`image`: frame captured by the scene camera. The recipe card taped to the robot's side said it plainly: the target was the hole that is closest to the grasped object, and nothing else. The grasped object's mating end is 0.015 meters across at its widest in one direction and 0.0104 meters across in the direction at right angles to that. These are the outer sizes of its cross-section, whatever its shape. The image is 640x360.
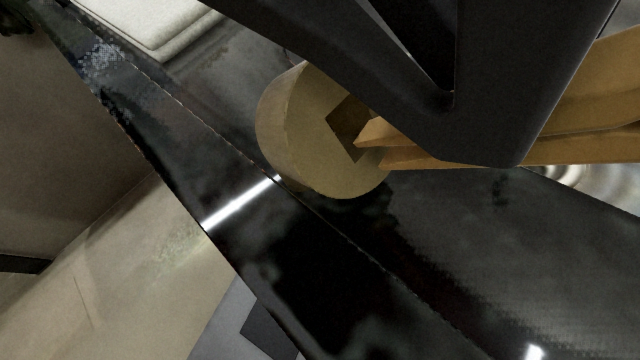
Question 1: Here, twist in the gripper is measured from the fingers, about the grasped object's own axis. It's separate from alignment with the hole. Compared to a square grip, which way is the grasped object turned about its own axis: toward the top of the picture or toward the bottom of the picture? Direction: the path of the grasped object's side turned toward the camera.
Down
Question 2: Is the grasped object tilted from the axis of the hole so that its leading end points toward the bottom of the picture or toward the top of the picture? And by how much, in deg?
10° down
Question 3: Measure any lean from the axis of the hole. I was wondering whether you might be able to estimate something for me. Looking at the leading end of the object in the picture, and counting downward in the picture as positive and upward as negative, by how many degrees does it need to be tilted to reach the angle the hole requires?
-10°
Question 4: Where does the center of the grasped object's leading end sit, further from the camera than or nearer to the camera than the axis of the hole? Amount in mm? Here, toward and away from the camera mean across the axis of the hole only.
5.1 mm further
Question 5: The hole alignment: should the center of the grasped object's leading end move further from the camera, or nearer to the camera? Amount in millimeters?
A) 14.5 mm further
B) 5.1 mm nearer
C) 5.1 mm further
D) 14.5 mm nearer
B
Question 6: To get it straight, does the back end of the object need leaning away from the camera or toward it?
Away from the camera
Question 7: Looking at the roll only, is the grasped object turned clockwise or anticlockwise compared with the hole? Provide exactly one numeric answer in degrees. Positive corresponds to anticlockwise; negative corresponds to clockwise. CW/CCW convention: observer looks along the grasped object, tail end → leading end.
8
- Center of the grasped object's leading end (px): (375, 145)
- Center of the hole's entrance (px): (355, 127)
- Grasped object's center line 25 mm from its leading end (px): (434, 134)
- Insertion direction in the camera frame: [-0.49, -0.20, 0.85]
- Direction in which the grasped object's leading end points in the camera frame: [-0.34, -0.04, 0.94]
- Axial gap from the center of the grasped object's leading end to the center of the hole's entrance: 5.8 mm
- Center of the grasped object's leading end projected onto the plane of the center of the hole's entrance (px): (364, 144)
